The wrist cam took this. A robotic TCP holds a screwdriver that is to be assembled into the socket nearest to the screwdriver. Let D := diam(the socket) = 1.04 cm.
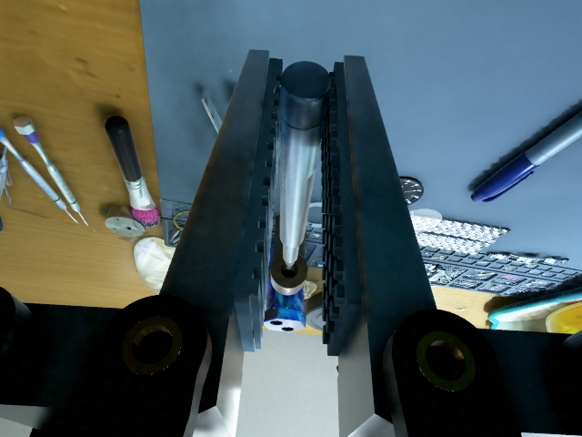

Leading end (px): (289, 266)
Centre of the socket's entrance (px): (289, 269)

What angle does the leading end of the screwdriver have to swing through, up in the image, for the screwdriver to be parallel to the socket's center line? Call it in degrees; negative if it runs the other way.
+4

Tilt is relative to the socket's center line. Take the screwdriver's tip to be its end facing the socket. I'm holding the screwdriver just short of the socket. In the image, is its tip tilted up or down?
Down
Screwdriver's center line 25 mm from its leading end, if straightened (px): (291, 255)
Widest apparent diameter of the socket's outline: 17 px
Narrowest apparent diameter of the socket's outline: 17 px

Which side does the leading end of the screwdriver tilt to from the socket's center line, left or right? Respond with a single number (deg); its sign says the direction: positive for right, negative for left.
+1
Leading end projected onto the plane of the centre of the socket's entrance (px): (288, 271)

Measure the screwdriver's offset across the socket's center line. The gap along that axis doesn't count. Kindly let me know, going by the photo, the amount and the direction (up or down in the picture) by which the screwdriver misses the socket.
Down, 1.5 mm

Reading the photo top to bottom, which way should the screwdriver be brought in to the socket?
Toward the top
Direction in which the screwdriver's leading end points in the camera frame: [-0.03, 0.40, 0.91]
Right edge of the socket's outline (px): (298, 269)
